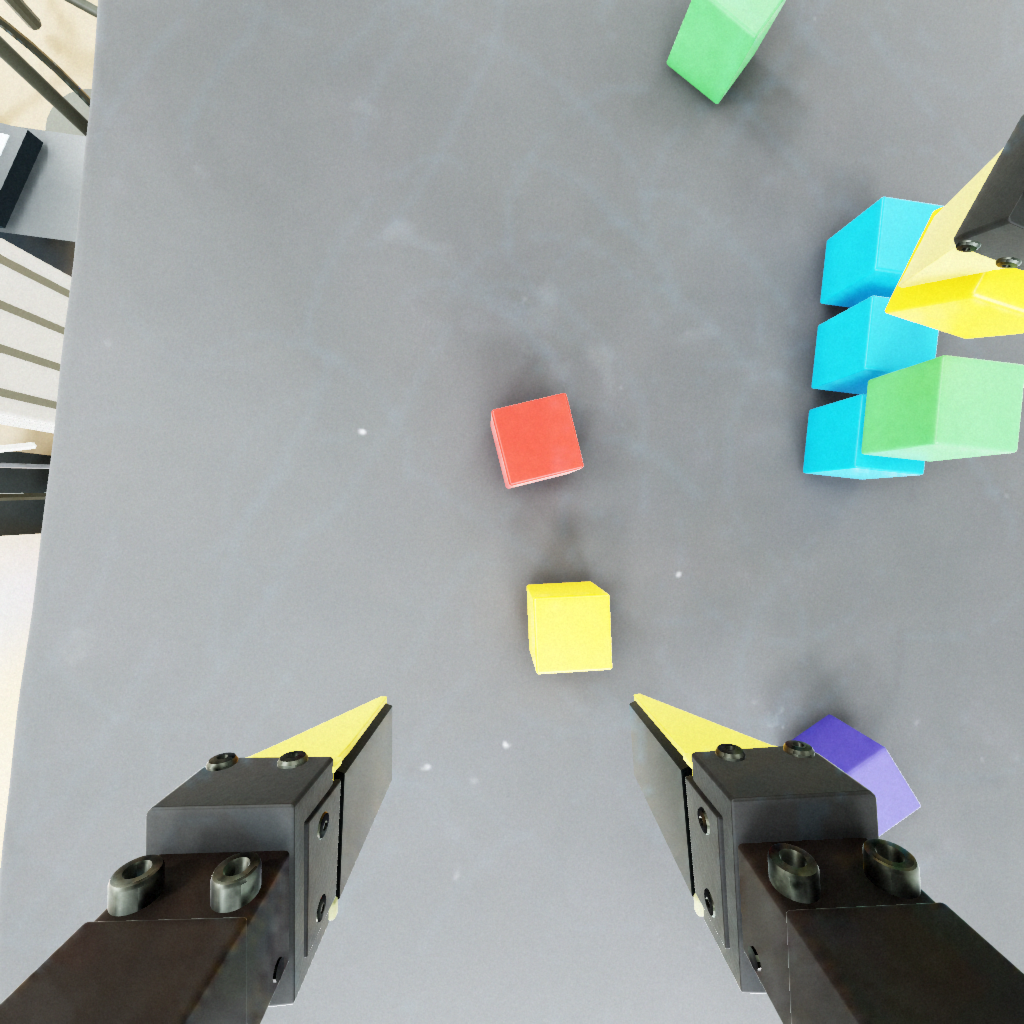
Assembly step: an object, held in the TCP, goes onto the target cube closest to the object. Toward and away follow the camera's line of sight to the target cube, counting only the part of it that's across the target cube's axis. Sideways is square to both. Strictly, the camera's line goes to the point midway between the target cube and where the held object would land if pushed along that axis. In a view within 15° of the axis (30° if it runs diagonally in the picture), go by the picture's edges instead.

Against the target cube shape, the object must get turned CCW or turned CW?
CCW
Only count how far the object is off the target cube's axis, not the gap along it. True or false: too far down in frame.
False
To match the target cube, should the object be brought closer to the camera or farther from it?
Farther
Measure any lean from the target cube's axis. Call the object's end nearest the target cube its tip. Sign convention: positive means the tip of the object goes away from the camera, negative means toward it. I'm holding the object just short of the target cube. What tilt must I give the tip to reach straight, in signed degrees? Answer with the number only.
-11
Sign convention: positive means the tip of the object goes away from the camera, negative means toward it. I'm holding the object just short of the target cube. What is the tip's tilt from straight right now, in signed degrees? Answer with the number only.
11
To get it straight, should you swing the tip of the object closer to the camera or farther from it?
closer
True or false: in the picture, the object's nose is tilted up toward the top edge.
True
